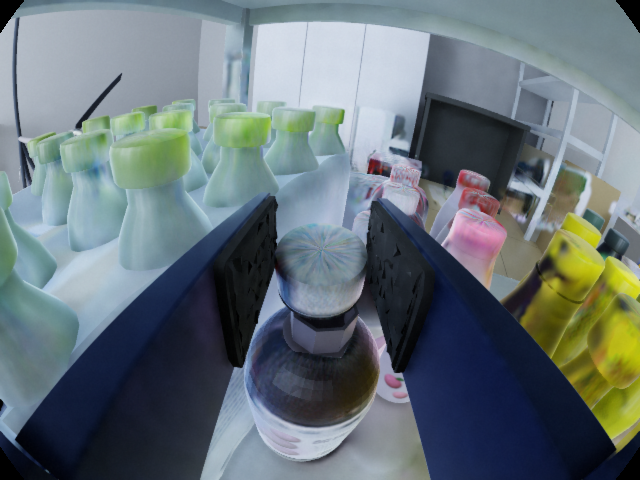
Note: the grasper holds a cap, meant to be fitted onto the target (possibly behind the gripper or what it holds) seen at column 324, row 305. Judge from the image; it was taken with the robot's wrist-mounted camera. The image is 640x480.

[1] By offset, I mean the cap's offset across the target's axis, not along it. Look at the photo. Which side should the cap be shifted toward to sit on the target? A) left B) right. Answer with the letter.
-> B

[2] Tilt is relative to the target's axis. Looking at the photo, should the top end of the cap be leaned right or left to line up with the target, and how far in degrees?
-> Right, 4°

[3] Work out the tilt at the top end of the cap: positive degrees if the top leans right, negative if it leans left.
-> -4°

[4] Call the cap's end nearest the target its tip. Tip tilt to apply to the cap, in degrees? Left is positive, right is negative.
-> +4°

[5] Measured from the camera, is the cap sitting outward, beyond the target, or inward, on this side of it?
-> Outward

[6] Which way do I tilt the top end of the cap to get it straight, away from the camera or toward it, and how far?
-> Away from the camera, 9 degrees
